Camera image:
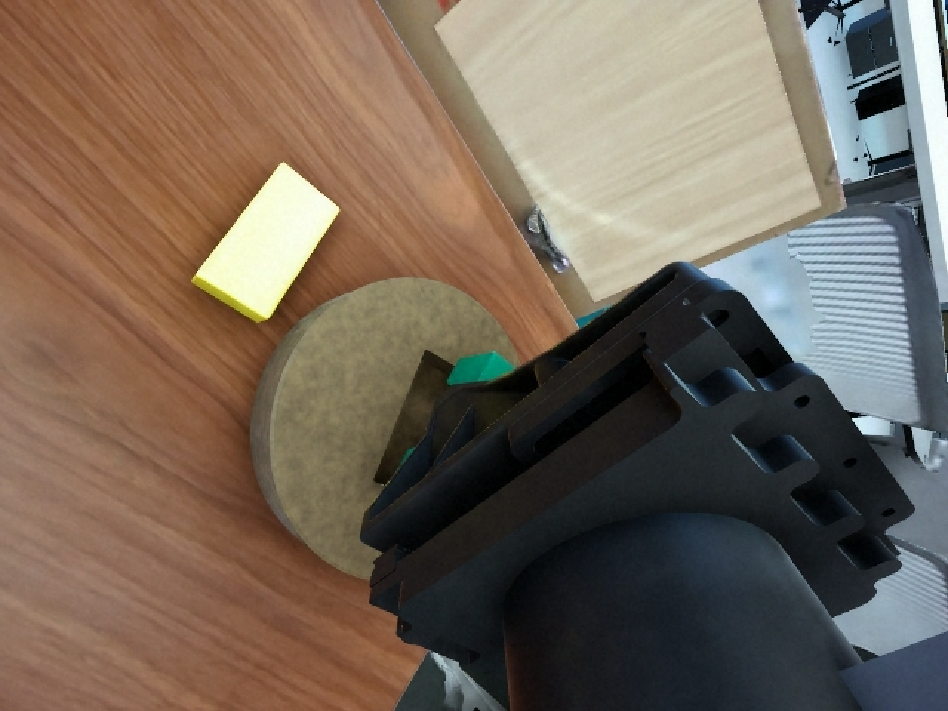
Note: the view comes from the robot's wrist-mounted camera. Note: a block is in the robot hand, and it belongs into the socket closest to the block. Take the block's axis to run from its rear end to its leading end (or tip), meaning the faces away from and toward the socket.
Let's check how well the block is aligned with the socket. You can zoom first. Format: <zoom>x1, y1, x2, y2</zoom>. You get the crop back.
<zoom>310, 260, 620, 570</zoom>
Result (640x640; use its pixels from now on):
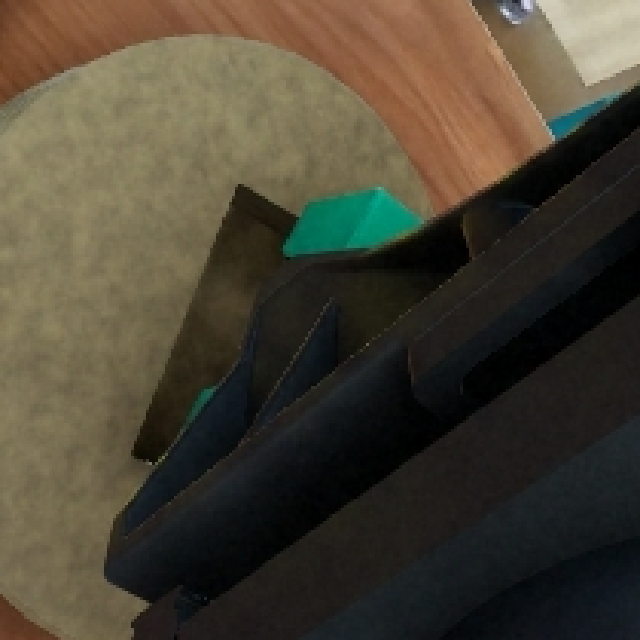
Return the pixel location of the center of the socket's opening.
[243, 338]
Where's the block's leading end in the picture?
[293, 351]
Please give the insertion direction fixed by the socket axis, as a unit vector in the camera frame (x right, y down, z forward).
[-0.63, 0.05, 0.77]
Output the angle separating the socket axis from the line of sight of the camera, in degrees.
34°
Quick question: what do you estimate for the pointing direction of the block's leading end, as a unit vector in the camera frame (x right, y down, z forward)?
[-0.52, 0.10, 0.85]
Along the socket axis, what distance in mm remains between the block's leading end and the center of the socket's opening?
11 mm
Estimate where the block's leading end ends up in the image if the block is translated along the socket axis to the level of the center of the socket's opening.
[265, 348]
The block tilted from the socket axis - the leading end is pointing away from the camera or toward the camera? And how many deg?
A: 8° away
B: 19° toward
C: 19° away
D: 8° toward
A
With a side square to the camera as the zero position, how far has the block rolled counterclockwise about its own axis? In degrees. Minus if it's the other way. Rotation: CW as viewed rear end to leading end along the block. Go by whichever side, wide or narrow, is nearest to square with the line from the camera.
-25
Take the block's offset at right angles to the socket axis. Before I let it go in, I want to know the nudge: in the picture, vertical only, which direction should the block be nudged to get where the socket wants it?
Up
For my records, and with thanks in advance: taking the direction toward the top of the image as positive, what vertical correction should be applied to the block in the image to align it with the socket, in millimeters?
+1 mm
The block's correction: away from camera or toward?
Toward the camera.
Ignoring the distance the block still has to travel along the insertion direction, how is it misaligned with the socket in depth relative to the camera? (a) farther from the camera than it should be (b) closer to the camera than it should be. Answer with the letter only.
a
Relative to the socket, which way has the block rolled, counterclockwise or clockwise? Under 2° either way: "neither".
Clockwise
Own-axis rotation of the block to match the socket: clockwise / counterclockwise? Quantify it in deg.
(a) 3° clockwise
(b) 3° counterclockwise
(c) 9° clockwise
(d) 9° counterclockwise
d
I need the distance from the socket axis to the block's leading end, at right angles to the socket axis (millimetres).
6 mm
